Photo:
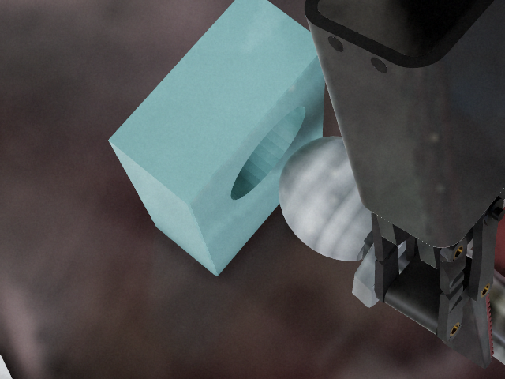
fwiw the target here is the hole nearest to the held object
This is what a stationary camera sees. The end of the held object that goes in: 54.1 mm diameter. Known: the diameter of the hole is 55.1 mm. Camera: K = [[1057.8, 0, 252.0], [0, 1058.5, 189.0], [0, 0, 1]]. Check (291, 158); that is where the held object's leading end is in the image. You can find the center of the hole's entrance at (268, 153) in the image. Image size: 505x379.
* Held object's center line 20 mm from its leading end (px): (324, 184)
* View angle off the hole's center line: 77 deg
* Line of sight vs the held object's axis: 76 deg
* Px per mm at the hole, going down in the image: 2.1
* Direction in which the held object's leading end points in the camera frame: [-0.76, -0.61, 0.25]
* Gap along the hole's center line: 10.5 mm
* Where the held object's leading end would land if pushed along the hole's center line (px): (274, 144)
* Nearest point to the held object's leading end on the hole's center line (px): (285, 167)
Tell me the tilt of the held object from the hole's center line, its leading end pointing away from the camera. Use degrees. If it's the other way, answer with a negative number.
2
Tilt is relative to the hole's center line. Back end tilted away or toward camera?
toward
